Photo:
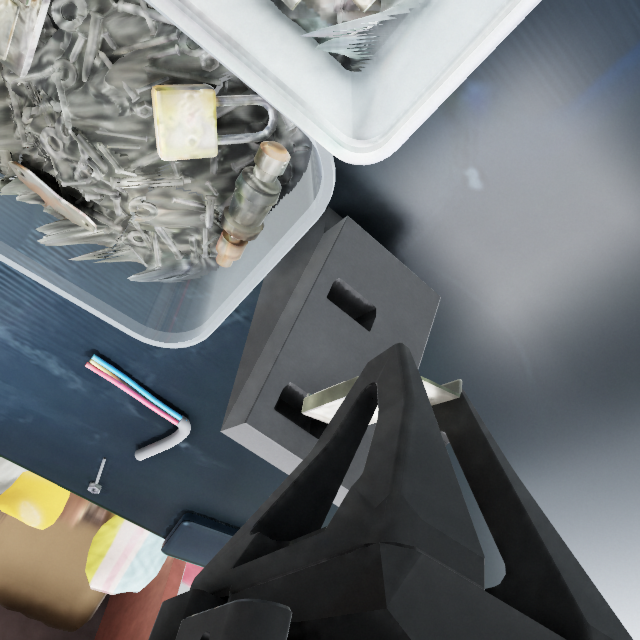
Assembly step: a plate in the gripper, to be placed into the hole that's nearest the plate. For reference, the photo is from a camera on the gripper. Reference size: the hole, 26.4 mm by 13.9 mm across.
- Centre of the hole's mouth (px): (306, 411)
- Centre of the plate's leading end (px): (326, 412)
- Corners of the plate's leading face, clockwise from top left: (304, 392), (350, 410), (347, 431), (300, 413)
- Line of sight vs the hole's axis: 34 deg
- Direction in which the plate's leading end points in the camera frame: [-0.56, 0.33, 0.76]
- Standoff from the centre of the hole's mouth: 20.7 mm
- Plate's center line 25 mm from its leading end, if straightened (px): (370, 398)
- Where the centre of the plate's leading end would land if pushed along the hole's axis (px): (295, 421)
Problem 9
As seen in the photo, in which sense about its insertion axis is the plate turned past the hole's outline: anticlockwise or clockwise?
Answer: anticlockwise
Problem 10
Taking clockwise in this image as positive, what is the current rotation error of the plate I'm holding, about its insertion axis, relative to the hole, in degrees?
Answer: -13°
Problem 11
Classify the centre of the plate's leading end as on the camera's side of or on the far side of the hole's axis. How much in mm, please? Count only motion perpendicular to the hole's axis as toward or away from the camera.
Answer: 6.1 mm to the camera's side
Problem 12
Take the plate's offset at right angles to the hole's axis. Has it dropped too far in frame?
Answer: Yes
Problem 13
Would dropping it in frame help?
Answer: No
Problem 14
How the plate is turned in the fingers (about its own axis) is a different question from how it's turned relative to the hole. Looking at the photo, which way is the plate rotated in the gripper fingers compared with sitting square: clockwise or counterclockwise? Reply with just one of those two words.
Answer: counterclockwise
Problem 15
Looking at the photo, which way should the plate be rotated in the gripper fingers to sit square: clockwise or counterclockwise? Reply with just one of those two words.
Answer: clockwise
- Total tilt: 1 deg
